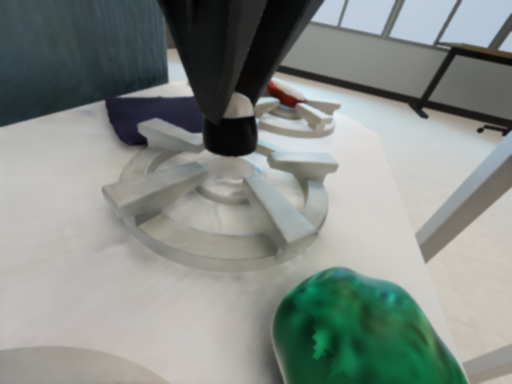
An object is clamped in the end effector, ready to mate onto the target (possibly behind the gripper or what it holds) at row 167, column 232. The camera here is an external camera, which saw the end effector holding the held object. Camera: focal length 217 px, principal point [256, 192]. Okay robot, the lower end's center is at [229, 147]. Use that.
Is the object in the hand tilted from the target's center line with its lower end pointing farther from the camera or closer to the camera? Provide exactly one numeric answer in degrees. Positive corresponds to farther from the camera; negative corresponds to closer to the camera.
-9
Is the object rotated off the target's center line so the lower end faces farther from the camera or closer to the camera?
closer
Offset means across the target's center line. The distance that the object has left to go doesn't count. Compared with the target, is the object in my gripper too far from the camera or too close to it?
It's too close to the camera.
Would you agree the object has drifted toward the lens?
Yes
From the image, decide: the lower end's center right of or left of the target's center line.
left
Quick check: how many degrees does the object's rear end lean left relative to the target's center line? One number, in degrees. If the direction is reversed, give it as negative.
6
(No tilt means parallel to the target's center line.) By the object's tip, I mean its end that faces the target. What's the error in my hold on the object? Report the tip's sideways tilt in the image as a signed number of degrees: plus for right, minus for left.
6°
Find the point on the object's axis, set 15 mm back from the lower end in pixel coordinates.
[228, 120]
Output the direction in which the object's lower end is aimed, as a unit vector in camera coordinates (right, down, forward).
[-0.05, 0.86, 0.50]
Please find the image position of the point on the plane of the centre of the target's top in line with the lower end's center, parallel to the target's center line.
[226, 171]
